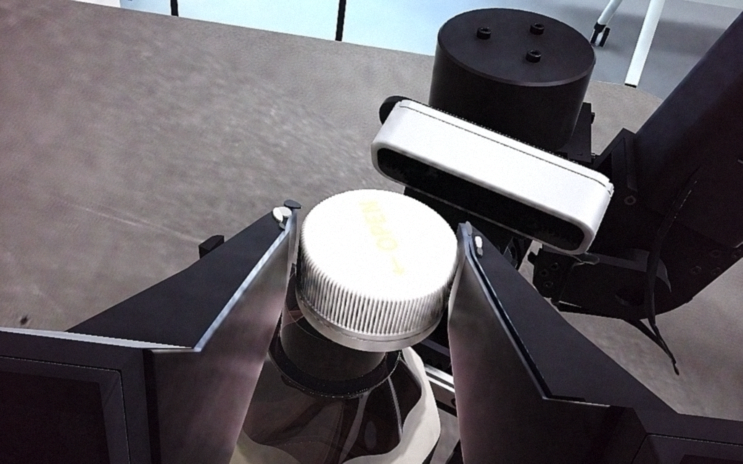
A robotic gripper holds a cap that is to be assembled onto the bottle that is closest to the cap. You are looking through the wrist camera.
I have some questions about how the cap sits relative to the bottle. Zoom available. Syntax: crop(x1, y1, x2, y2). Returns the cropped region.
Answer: crop(240, 150, 540, 450)
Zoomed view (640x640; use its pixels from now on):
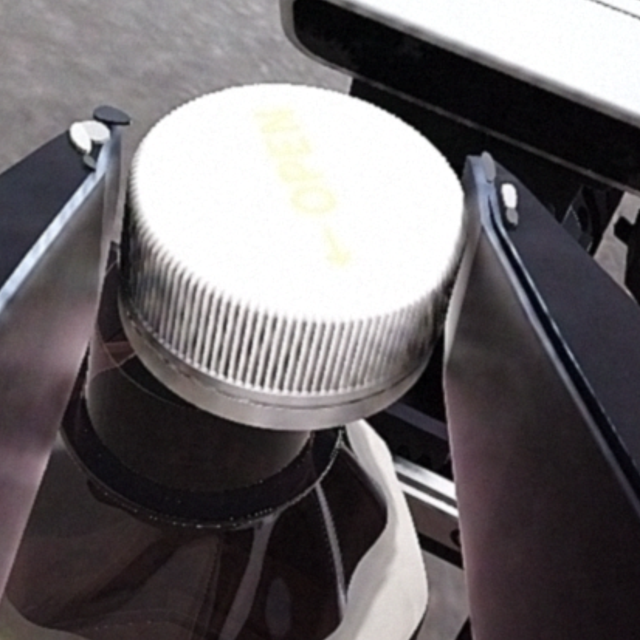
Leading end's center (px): (278, 303)
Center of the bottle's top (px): (216, 313)
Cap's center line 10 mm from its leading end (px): (293, 227)
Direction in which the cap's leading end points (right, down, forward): [-0.14, 0.74, 0.66]
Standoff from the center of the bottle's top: 9.3 mm
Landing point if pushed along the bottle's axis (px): (263, 366)
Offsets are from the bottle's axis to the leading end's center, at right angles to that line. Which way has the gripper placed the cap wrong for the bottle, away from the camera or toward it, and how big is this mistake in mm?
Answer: Toward the camera, 5.4 mm.
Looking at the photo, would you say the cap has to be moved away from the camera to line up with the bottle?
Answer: Yes
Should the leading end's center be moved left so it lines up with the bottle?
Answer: Yes
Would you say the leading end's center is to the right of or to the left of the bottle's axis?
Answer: Right
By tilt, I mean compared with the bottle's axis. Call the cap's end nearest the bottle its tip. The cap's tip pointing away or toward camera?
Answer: toward
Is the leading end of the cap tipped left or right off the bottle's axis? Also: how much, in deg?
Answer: 1° right
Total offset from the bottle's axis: 7.8 mm
